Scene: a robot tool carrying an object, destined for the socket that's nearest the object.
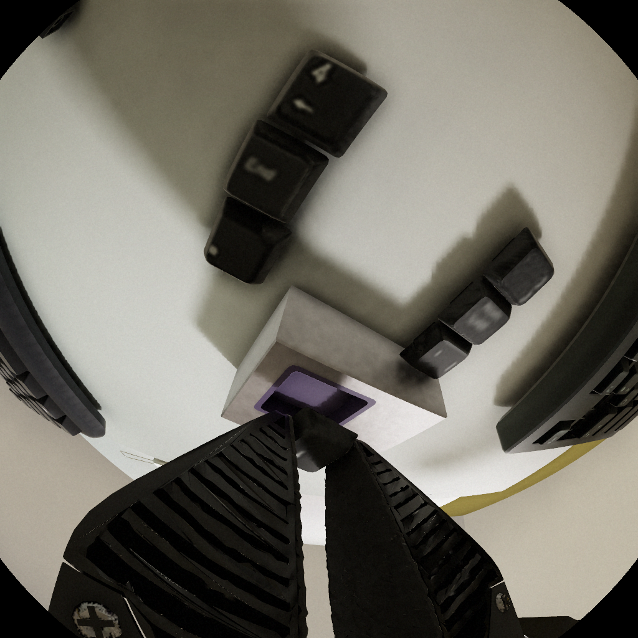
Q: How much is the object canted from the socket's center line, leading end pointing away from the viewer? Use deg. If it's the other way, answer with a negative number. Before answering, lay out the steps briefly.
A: If it were straight, the object would be seen about 62° from end-on
It's seen about 50° from end-on
Its tail end leans 62 - 50 = 12° toward the viewer, so its leading end points away from the viewer
Answer: +12

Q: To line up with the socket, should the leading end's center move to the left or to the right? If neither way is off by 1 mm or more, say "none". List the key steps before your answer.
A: Leading end at (310, 424), socket at (311, 406)
Gap along the axis ≈ 6.8 mm
Pushed straight in, it lands at (312, 403)
Its miss has a component of 0.4 px to the right
Scale that way ≈ 3.51 px/mm
Offset = 0.4 / 3.51 = 0.1 mm
Answer: none

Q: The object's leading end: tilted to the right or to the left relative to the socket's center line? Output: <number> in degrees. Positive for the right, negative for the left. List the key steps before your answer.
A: Leading end at (310, 424)
10 mm back along its center line: (310, 454)
If it were straight, that would be at (305, 457)
The difference has a component of 4.4 px to the right
At about 4.08 px/mm, that's 4.4 / 4.08 = 1.1 mm
Its tail end leans asin(1.1 / 10) = 6° that way, so its leading end points to the left
Answer: -6

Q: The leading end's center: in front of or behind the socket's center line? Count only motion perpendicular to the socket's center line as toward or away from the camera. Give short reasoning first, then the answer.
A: Leading end at (310, 424), socket at (311, 406)
Gap along the axis ≈ 6.8 mm
Pushed straight in, it lands at (312, 403)
Its miss has a component of 3.1 px toward the viewer
Scale that way ≈ 1.85 px/mm
Offset = 3.1 / 1.85 = 1.7 mm
Answer: In front

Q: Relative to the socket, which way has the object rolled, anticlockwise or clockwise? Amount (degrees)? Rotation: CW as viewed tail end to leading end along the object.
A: 9 degrees clockwise

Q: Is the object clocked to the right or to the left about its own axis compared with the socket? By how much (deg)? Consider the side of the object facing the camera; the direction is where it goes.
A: 9 degrees right

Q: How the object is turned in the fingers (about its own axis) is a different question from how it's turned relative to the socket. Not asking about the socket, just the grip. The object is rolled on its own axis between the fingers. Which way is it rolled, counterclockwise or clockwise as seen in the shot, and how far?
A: Clockwise, 10°
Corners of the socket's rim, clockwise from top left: (294, 369), (370, 402), (324, 432), (259, 408)
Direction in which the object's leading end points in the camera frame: [-0.04, -0.46, 0.89]
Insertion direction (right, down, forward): [0.09, -0.63, 0.77]
